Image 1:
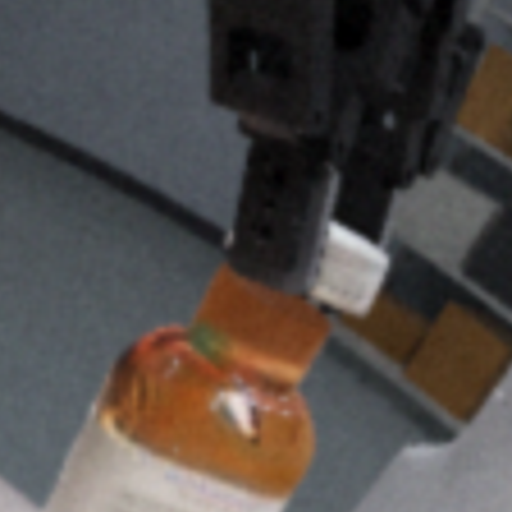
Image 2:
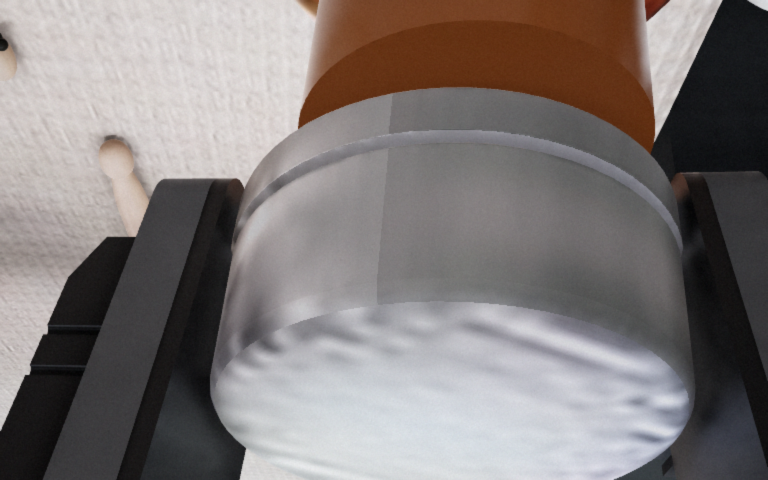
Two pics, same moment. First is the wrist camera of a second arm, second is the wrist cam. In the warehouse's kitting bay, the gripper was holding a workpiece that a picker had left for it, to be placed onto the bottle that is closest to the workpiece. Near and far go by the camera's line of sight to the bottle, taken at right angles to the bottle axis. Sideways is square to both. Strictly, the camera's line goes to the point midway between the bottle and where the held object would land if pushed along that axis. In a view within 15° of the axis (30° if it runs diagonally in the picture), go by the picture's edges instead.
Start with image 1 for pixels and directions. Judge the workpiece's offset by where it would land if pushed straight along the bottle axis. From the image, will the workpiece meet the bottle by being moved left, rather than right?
Yes

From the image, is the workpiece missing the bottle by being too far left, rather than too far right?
No

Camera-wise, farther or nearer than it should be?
Nearer

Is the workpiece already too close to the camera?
Yes

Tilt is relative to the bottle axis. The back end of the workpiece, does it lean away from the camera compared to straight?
Yes

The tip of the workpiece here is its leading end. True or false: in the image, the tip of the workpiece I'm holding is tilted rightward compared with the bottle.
True
